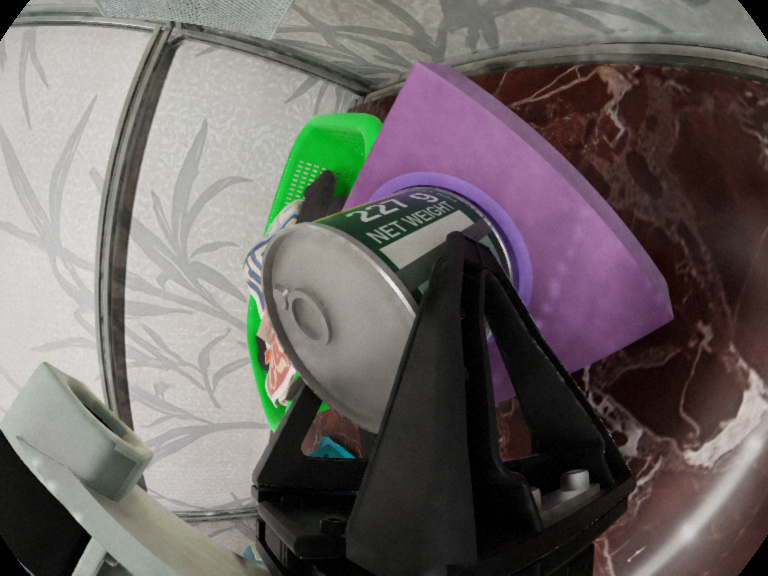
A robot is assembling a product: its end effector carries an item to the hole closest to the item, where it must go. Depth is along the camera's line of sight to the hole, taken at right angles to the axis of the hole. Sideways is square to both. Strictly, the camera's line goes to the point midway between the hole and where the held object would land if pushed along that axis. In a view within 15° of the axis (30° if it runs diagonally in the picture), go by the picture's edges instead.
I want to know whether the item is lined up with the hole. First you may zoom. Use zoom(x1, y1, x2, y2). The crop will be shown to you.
zoom(250, 130, 630, 510)
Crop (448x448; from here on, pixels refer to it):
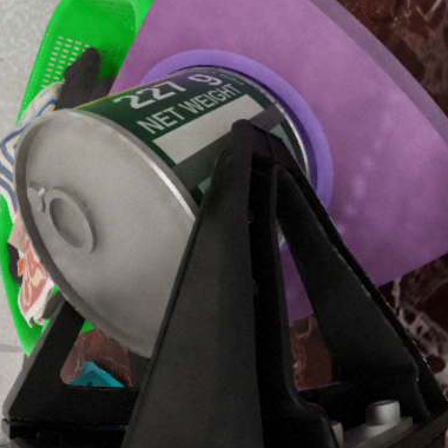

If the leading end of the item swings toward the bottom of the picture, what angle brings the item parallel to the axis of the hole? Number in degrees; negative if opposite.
-6

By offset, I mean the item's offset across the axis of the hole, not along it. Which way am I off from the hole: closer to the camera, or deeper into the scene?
Closer to the camera.

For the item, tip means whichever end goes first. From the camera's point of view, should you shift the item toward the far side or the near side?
The far side

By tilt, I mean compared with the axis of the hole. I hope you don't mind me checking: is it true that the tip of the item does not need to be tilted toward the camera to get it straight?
No

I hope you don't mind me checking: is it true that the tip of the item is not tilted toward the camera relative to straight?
Yes
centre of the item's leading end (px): [213, 167]
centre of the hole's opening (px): [218, 163]
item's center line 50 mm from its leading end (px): [119, 235]
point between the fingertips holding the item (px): [170, 200]
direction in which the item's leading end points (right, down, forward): [0.61, -0.40, 0.68]
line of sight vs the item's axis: 39 deg
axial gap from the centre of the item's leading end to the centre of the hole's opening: 9 mm
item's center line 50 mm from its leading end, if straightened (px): [127, 252]
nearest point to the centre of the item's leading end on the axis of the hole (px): [208, 174]
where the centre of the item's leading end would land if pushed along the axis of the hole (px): [223, 157]
